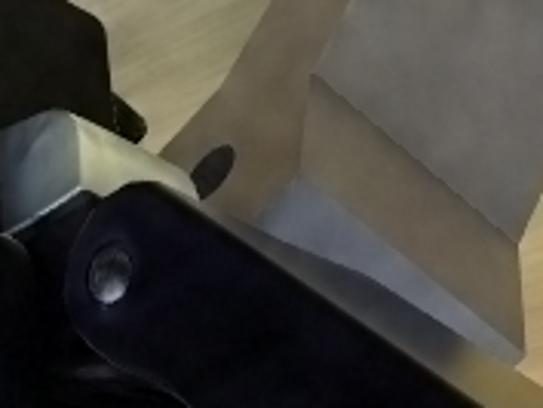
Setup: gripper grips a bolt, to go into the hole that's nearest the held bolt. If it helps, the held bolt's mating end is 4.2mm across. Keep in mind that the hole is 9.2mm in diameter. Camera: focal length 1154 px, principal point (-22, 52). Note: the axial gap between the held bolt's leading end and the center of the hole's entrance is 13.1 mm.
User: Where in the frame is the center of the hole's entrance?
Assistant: (209, 173)
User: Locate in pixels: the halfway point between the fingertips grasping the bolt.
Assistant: (0, 9)
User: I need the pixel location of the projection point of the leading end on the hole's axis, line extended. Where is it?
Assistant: (136, 115)
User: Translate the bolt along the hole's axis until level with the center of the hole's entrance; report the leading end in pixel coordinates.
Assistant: (213, 195)
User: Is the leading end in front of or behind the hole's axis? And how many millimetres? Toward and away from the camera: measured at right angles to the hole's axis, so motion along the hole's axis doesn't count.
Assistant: in front, 5 mm
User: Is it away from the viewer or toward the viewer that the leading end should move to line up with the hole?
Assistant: away
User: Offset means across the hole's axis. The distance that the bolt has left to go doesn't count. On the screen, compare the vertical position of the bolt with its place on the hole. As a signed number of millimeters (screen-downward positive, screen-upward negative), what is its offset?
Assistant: +2 mm
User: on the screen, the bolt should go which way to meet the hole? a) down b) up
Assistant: b
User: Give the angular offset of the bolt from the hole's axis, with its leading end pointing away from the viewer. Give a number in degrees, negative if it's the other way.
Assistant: +2
